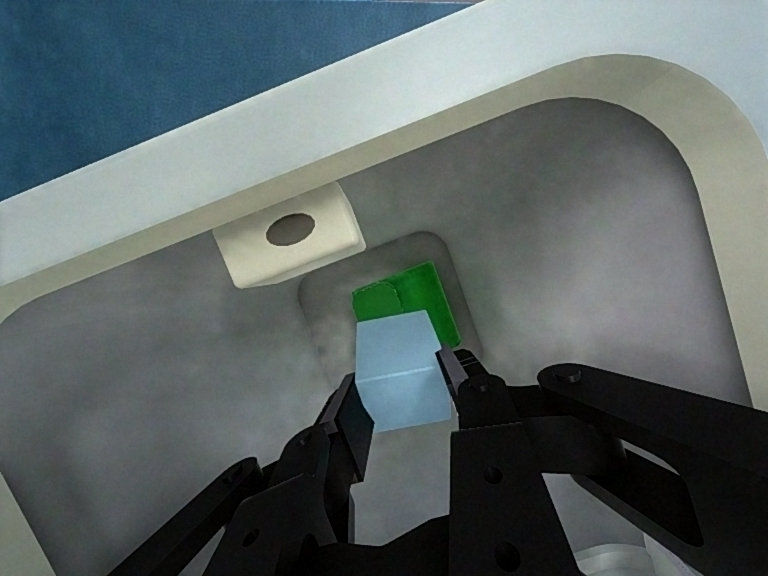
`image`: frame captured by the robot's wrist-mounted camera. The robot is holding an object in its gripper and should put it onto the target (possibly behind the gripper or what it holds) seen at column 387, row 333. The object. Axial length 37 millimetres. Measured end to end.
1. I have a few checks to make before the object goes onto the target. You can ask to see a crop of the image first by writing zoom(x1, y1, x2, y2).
zoom(310, 250, 510, 450)
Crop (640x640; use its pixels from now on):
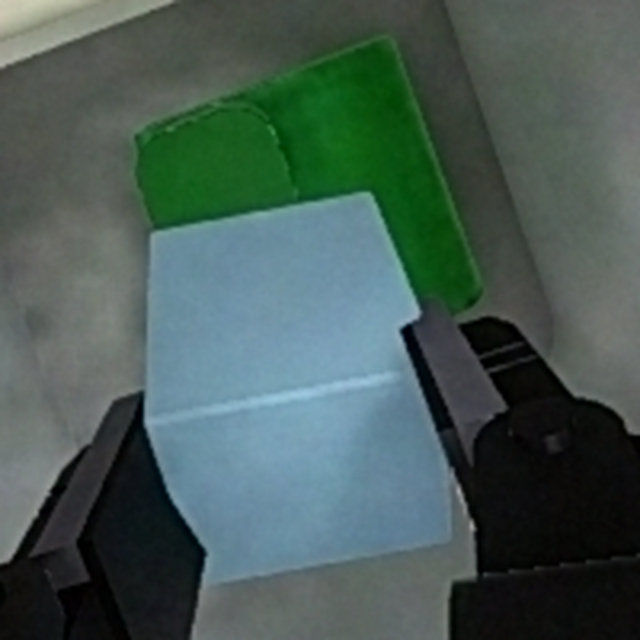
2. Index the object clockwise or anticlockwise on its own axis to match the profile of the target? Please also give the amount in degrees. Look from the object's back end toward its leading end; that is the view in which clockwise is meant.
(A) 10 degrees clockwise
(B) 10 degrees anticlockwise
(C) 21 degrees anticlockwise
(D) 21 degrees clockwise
B
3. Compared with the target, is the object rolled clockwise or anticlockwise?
clockwise
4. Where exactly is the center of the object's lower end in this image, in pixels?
(275, 291)
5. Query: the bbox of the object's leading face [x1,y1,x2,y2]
[148, 188, 386, 381]
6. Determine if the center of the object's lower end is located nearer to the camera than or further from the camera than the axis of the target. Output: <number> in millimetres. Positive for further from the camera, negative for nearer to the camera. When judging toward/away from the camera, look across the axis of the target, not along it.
-0.2
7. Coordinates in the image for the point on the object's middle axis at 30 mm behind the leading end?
(302, 441)
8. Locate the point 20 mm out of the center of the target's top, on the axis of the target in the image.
(247, 299)
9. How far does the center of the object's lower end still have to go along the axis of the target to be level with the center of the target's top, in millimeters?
17.1 mm
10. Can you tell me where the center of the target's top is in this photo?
(247, 266)
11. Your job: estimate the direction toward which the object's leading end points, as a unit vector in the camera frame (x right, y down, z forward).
[-0.08, -0.49, 0.87]
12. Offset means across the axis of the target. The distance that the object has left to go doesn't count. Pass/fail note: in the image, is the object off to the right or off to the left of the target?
Off to the right
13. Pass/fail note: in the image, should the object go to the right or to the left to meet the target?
To the left
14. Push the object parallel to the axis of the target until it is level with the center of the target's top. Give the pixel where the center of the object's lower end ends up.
(272, 264)
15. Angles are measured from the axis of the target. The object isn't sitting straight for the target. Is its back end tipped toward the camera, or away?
Away
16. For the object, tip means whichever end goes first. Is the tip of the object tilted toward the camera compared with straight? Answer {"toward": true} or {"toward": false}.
{"toward": true}
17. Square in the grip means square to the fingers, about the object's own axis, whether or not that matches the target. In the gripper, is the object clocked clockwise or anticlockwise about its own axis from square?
clockwise
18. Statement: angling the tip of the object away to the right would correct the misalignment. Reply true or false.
true
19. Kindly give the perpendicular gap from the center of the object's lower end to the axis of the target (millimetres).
4.8 mm
